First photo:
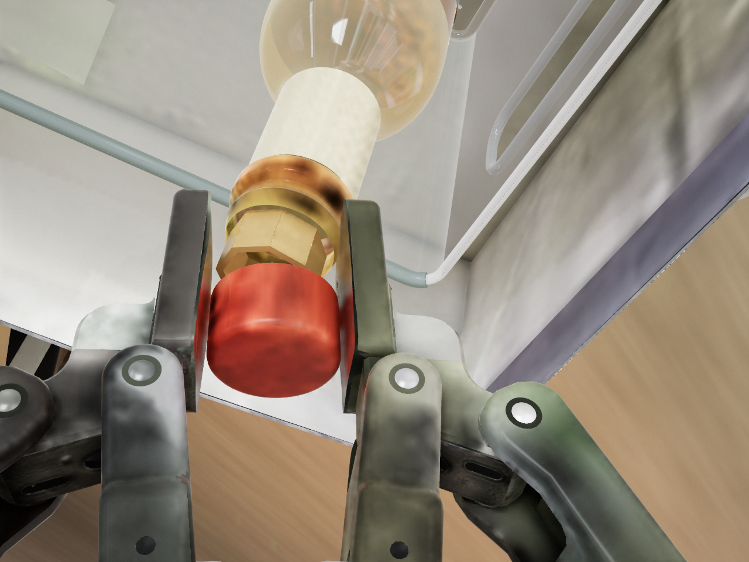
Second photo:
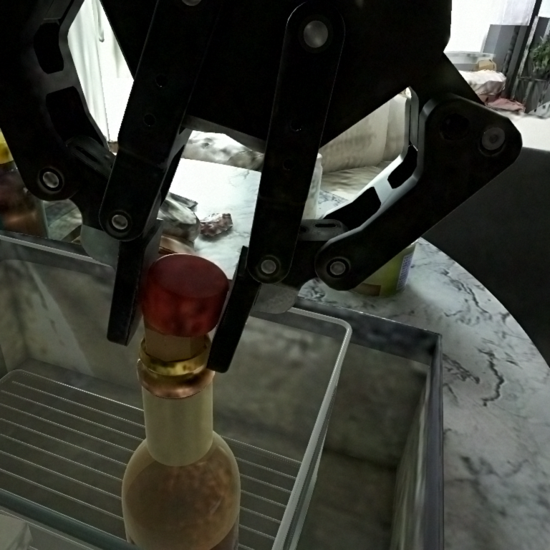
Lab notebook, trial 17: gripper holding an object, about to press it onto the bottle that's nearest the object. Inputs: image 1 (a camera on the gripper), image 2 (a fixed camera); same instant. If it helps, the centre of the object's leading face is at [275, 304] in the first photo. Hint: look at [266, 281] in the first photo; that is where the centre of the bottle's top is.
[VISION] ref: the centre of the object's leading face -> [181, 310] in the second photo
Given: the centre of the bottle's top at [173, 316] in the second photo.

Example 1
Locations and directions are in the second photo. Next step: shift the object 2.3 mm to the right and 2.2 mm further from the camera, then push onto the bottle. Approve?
No. That move goes the wrong way. Tilt the object's back end 11.8° to the left and 5.2° further from the camera, pivoting on its leading end. Shift the object 2.3 mm to the left and 2.2 mm further from the camera. Then push it straight on.
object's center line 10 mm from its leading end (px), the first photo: [273, 347]
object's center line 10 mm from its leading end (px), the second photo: [187, 285]
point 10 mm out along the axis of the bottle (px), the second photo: [172, 290]
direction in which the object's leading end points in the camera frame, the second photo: [-0.29, 0.81, 0.52]
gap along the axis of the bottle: 3.8 mm
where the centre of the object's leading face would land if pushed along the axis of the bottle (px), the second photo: [181, 320]
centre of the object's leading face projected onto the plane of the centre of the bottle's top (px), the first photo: [280, 289]
